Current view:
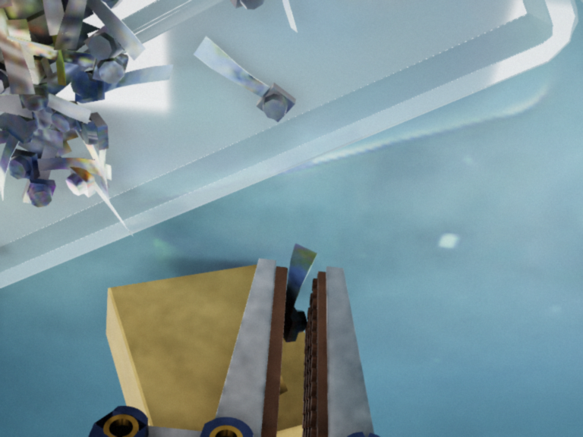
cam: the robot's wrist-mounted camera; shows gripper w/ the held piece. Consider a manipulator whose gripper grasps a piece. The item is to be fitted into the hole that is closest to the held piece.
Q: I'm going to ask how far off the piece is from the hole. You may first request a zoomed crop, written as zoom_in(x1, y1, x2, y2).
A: zoom_in(240, 237, 440, 437)
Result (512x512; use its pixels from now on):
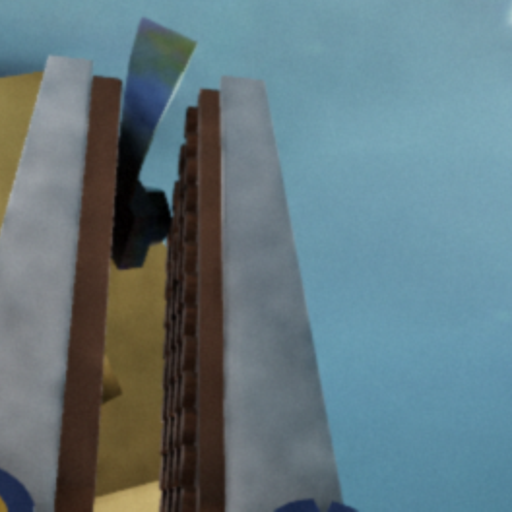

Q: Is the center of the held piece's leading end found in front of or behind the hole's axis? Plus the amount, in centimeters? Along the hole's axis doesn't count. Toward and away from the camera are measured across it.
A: 0.48 cm behind

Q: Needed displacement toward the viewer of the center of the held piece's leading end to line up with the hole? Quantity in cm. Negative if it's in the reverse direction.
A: +0.48

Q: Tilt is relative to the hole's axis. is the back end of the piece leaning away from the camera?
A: yes

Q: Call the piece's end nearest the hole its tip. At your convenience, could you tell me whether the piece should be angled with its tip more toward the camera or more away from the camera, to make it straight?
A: Away
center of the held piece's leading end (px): [126, 242]
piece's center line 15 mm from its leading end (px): [158, 136]
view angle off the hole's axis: 38°
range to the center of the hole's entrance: 19.7 cm
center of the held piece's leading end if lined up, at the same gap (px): [83, 267]
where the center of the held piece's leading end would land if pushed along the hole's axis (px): [97, 340]
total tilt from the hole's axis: 5°
